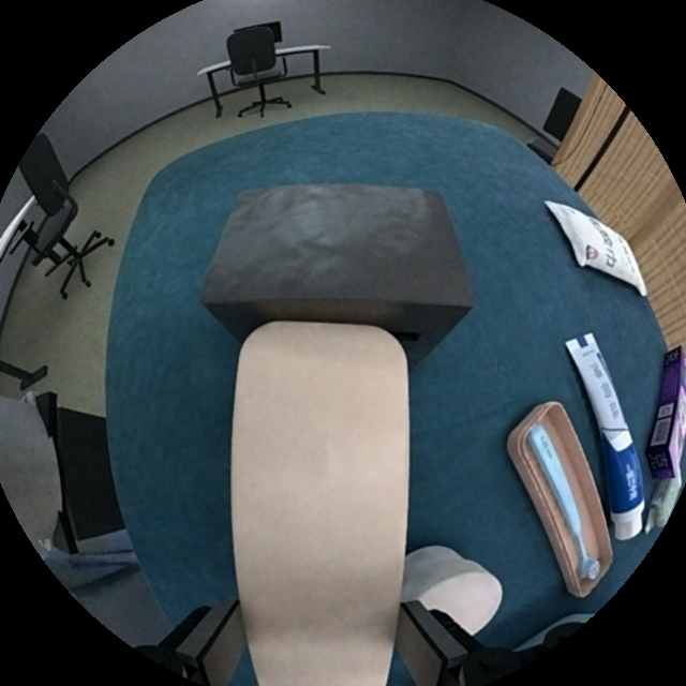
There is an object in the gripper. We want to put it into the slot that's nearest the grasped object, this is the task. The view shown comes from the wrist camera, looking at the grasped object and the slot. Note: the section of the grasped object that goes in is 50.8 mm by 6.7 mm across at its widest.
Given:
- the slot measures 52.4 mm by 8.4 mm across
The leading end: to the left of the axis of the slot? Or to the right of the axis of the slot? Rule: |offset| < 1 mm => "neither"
Left

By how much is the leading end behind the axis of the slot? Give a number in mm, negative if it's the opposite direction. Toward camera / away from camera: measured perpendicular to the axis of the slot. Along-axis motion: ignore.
-10

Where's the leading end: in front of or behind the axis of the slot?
In front

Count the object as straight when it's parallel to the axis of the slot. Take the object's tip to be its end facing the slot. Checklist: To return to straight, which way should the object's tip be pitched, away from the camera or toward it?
The tip should be pitched 2° away from the camera.

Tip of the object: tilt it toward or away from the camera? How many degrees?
Away, 2°

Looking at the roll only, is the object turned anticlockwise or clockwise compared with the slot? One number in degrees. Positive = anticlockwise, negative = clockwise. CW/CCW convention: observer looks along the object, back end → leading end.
-5

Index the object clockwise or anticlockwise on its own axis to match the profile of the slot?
Anticlockwise

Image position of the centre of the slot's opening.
(347, 335)

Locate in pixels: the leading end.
(324, 324)

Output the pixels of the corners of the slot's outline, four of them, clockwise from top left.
(270, 330), (423, 332), (417, 341), (276, 339)

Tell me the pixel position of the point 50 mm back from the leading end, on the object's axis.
(319, 492)

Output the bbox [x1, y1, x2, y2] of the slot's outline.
[270, 330, 423, 341]

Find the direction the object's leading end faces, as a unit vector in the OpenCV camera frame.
[0.02, -0.95, 0.32]

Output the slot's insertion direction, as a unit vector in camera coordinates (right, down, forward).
[0.01, -0.94, 0.35]

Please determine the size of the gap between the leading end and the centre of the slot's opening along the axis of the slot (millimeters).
1 mm

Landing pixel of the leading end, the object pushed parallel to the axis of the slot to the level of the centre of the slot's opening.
(325, 323)

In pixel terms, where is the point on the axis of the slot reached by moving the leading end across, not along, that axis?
(347, 337)
